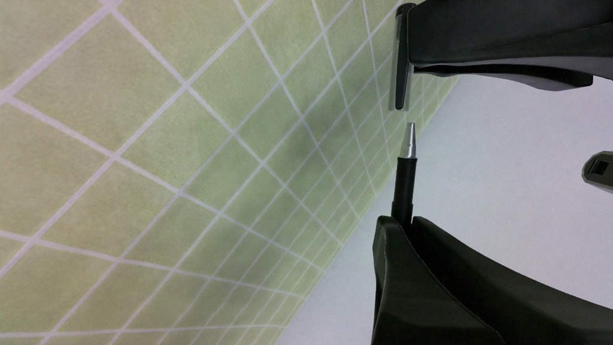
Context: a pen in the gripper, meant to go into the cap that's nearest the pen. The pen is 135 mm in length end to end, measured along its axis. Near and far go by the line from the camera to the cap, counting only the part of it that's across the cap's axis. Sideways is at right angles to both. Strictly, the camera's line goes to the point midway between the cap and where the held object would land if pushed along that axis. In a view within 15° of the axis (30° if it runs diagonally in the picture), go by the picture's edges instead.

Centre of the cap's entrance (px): (398, 110)
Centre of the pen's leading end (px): (411, 122)
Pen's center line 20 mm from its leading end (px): (406, 167)
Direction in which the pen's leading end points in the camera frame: [0.03, -0.98, -0.18]
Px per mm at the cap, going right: 2.3
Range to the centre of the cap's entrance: 12.7 cm
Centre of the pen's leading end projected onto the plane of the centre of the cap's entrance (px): (412, 110)

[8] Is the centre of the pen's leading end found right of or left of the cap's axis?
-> Right

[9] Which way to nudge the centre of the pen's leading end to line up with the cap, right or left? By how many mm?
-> Left, 6 mm
